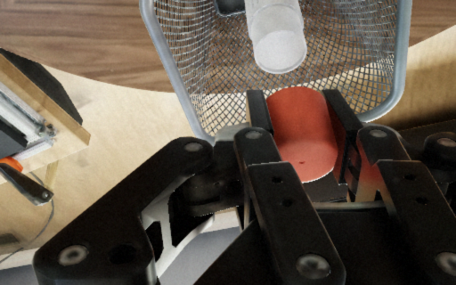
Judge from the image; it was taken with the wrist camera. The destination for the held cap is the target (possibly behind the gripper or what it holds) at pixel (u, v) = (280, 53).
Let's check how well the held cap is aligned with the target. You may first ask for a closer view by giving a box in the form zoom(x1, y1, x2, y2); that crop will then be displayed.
zoom(130, 0, 370, 240)
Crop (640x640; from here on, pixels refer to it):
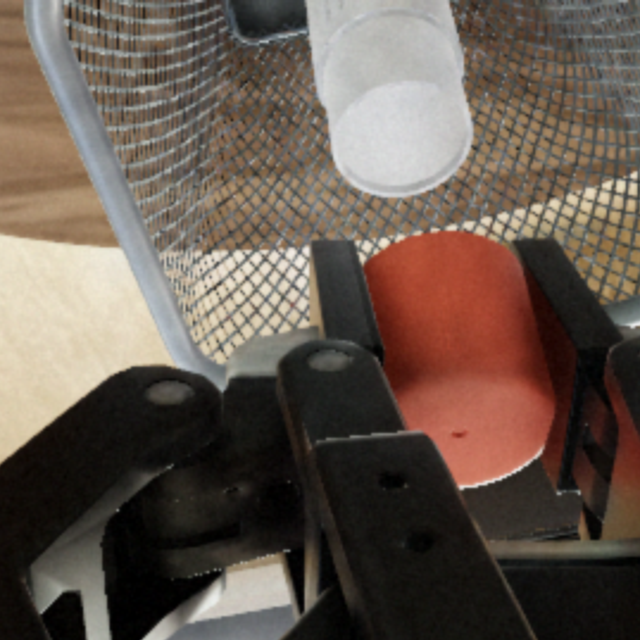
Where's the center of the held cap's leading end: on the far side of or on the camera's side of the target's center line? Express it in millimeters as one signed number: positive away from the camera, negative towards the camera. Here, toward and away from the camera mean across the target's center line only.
6
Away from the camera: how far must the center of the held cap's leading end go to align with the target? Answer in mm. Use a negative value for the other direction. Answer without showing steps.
-6
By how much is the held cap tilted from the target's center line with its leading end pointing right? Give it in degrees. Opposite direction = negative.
1
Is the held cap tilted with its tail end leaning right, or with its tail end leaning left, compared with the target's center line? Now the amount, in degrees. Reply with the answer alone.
left, 1°
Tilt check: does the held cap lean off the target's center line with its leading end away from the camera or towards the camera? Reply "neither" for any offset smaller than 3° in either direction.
neither
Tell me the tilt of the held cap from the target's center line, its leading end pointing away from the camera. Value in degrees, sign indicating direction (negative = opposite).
1
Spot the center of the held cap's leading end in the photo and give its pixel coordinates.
(435,298)
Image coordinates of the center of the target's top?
(402,141)
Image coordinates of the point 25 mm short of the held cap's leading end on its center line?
(458,427)
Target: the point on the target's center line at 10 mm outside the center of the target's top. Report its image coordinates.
(409,180)
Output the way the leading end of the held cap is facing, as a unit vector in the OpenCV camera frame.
[-0.02, -0.74, 0.67]
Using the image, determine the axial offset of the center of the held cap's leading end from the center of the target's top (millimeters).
31 mm
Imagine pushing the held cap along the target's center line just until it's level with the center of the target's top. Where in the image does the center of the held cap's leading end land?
(410,170)
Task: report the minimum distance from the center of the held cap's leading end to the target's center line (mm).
6 mm
